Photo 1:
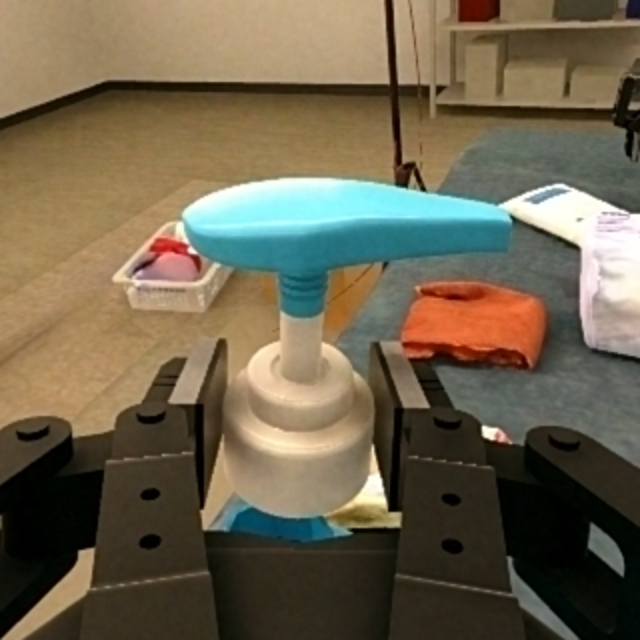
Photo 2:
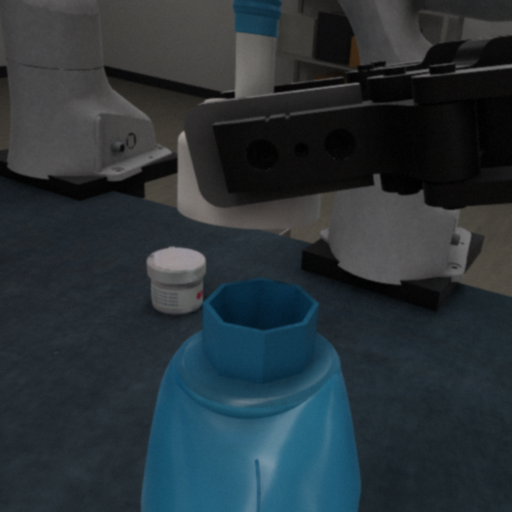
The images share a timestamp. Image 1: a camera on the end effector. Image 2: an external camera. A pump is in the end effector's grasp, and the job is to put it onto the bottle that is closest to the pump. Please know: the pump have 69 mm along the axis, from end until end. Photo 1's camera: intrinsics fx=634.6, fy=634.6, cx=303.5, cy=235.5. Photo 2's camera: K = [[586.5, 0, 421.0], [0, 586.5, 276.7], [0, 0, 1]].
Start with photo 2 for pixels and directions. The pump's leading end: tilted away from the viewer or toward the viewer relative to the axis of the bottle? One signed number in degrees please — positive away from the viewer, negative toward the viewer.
-7.3
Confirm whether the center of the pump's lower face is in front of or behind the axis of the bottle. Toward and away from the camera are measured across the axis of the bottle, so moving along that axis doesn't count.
Behind
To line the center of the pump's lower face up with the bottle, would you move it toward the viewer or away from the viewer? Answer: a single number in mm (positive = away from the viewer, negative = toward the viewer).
-8.3
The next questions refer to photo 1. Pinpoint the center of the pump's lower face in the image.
(297, 457)
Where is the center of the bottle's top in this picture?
(274, 539)
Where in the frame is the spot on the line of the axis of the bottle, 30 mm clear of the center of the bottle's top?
(259, 451)
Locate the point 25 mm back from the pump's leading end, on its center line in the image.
(300, 374)
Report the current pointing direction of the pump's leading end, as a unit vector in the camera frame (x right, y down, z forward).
[-0.03, 0.90, 0.43]
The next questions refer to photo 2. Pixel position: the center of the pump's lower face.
(250, 210)
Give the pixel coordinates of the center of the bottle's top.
(262, 303)
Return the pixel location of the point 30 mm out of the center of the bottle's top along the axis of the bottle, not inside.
(267, 197)
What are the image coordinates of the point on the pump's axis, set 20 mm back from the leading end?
(253, 133)
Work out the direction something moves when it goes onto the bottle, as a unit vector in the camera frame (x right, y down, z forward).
[-0.16, 0.89, 0.43]
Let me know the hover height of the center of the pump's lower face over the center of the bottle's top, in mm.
23.0 mm
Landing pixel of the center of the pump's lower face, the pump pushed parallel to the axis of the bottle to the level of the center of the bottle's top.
(248, 288)
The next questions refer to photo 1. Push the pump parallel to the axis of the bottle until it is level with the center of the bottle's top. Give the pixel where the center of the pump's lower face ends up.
(306, 523)
